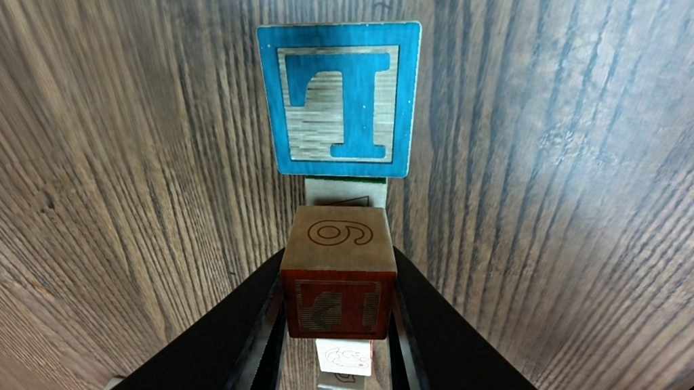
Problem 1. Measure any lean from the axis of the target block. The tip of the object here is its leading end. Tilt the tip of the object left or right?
Right
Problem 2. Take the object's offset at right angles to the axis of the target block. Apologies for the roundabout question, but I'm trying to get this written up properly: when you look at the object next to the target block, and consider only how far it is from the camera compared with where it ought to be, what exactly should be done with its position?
Move it closer to the camera
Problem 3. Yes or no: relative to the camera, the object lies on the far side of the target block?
Yes
